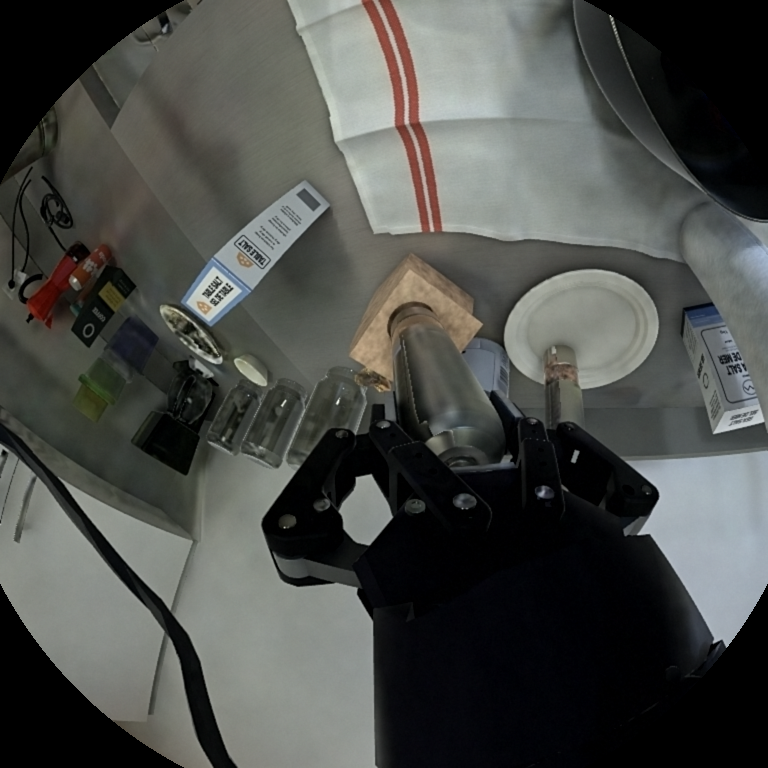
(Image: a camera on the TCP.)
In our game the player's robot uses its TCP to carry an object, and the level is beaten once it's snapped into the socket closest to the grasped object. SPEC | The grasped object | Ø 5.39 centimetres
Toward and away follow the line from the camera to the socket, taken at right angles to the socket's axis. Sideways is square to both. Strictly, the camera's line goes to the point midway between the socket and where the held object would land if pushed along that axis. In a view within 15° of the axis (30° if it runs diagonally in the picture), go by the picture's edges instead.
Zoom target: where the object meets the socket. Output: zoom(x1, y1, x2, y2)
zoom(330, 260, 500, 430)
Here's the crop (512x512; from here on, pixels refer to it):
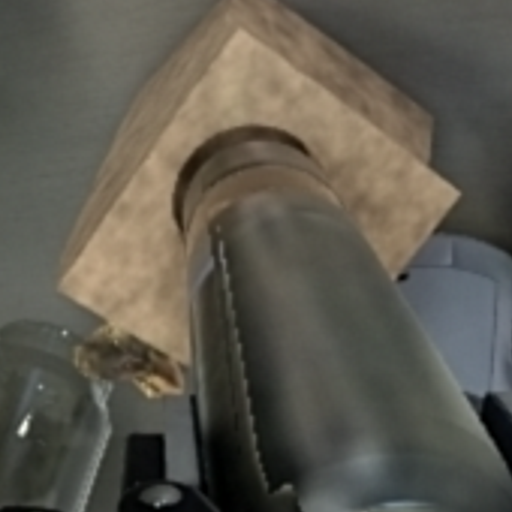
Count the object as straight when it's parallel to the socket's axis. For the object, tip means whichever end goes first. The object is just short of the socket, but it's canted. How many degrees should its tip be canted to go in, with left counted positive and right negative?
+4.1°
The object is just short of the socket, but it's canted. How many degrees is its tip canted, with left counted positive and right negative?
-4.1°
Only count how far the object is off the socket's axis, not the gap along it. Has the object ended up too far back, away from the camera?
Yes
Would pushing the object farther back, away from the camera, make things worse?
Yes
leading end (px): [259, 213]
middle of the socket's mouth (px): [252, 203]
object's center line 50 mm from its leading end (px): [274, 261]
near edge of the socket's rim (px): [209, 137]
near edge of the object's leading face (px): [219, 151]
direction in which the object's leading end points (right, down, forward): [0.00, -0.45, 0.89]
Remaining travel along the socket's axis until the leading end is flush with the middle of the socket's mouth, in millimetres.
Unclear from this far: about 0 to 25 mm. A closer look would help.
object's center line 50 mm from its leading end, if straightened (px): [286, 258]
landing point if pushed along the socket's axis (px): [258, 212]
